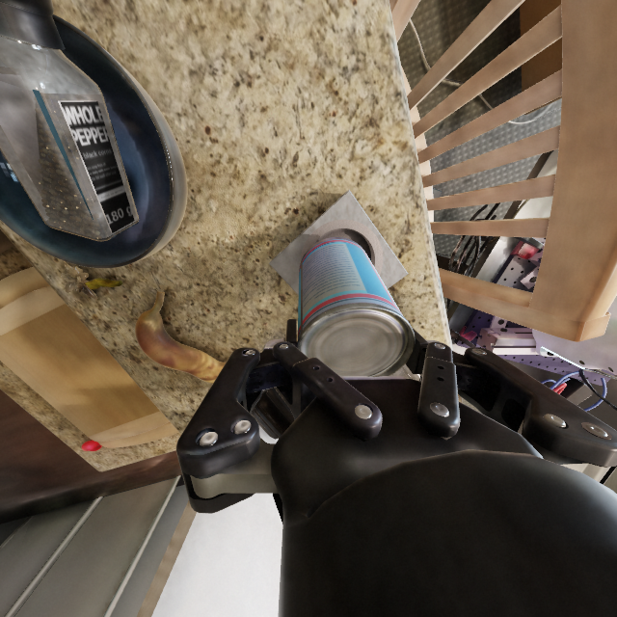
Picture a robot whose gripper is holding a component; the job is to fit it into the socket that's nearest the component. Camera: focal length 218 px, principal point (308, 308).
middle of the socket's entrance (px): (341, 263)
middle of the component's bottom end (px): (333, 270)
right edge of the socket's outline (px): (374, 263)
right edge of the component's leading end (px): (367, 270)
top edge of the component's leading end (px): (336, 236)
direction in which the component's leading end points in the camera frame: [-0.03, -0.60, 0.80]
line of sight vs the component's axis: 28°
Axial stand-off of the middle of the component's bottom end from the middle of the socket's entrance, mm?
Can't tell exactly from nearly end-on: about 8 to 34 mm. A look from the side would help.
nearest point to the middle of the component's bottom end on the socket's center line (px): (343, 267)
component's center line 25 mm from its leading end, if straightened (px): (336, 276)
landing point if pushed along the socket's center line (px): (332, 267)
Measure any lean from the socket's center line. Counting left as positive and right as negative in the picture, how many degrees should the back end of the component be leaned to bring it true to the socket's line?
2°
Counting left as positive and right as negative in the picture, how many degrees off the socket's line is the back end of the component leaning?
-2°
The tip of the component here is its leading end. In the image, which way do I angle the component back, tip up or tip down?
Tip down
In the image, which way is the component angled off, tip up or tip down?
Tip up
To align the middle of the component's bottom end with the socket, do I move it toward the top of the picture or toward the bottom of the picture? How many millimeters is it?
up, 4 mm
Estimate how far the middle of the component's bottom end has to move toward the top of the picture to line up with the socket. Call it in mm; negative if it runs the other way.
4
